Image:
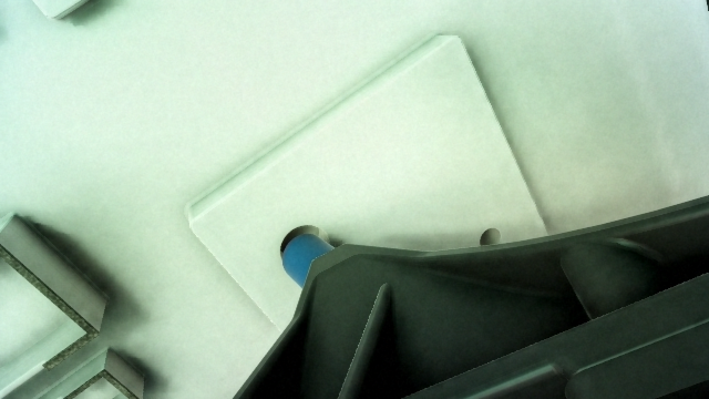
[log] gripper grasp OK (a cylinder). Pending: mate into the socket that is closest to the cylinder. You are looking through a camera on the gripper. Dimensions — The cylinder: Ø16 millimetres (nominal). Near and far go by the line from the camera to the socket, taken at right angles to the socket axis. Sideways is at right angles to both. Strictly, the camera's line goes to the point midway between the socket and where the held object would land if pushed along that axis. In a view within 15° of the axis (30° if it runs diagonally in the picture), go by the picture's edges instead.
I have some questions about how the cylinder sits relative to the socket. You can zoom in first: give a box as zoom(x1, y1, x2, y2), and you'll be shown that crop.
zoom(240, 180, 360, 300)
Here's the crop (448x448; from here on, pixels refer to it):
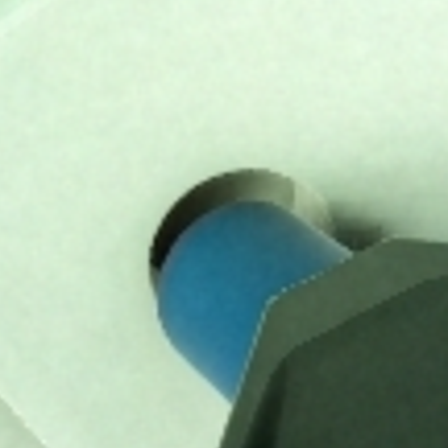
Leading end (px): (240, 286)
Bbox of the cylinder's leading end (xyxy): [154, 199, 323, 372]
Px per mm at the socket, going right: 11.2
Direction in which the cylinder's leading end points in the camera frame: [-0.45, -0.19, 0.87]
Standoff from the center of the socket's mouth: 0.003 m
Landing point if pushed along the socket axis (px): (232, 272)

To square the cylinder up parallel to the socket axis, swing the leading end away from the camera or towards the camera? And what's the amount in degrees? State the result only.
2 degrees towards

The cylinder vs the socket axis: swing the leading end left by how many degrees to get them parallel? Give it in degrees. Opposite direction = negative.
-9
